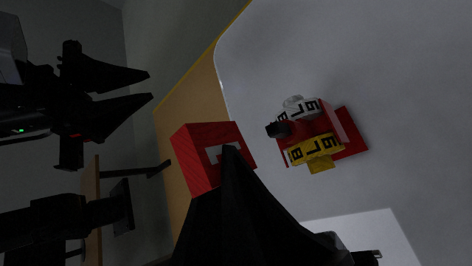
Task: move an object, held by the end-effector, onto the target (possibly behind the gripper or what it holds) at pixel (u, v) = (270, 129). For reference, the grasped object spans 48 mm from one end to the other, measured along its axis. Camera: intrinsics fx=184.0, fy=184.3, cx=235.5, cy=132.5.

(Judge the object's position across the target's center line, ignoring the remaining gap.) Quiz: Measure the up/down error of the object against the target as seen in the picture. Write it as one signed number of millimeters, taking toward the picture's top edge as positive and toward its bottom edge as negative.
-17.9 mm
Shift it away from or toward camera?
Toward
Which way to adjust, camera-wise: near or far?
Near.
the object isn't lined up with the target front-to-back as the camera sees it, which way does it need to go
forward, toward the camera
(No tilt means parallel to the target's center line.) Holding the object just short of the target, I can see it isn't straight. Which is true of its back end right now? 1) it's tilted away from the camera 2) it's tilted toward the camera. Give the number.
2
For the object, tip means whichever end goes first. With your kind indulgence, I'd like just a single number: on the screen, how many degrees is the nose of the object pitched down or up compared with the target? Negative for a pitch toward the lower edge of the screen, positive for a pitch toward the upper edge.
+8°
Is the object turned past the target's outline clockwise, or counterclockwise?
counterclockwise
